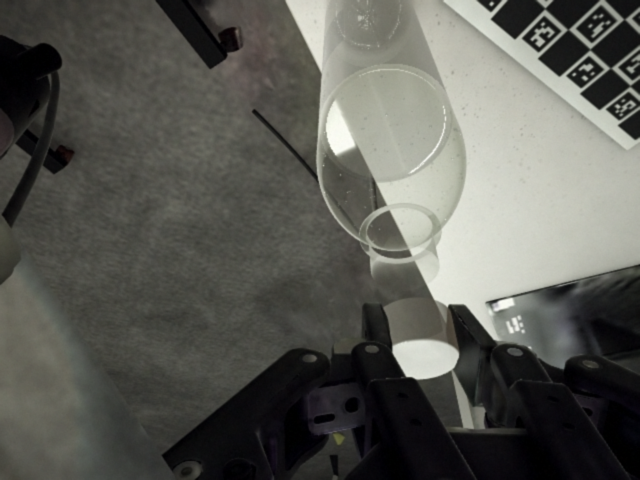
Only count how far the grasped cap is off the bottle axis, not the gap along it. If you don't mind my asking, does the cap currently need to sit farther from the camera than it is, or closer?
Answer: closer
